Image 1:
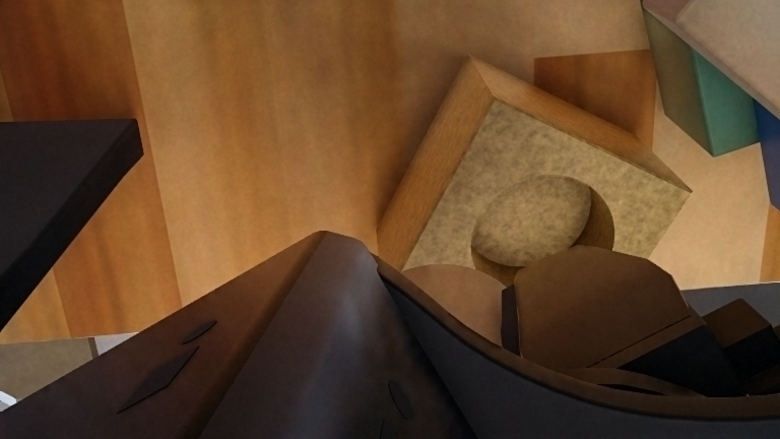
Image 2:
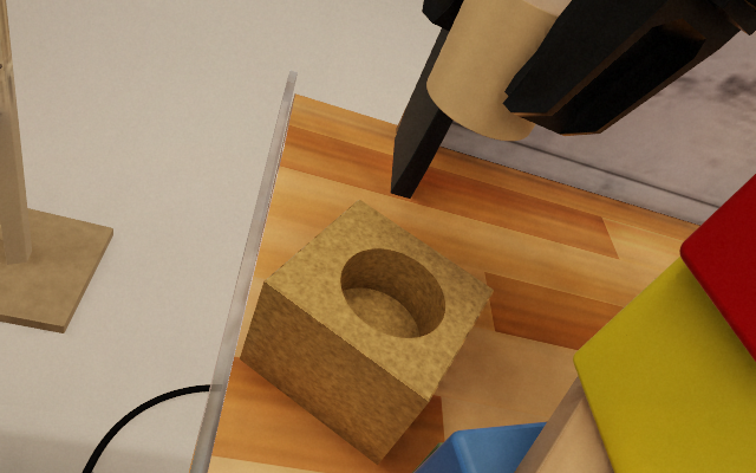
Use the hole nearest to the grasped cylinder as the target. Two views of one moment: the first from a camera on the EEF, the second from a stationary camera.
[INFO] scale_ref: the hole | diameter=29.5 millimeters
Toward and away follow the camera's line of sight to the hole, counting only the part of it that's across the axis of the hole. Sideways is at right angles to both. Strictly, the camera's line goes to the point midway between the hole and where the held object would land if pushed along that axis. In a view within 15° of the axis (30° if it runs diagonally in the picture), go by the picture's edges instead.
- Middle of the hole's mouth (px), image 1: [542, 242]
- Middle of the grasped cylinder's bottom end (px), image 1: [437, 347]
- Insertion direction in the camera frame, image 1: [-0.05, -0.41, 0.91]
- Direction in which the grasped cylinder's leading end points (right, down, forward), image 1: [-0.04, -0.40, 0.92]
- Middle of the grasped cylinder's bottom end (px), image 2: [479, 105]
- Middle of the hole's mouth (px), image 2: [394, 290]
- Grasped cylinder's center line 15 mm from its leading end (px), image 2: [508, 50]
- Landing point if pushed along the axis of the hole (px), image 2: [412, 228]
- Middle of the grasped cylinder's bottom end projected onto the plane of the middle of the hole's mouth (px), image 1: [414, 225]
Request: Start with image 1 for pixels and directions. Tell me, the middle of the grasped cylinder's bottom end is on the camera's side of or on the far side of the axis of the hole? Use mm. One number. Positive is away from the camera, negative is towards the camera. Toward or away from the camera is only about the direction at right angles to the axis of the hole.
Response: -13
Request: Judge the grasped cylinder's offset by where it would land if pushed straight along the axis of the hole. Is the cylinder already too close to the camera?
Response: Yes
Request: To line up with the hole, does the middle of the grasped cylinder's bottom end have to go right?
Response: Yes
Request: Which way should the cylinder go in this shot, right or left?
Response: It should go right.
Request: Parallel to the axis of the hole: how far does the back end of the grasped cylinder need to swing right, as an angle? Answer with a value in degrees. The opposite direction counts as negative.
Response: 0.3
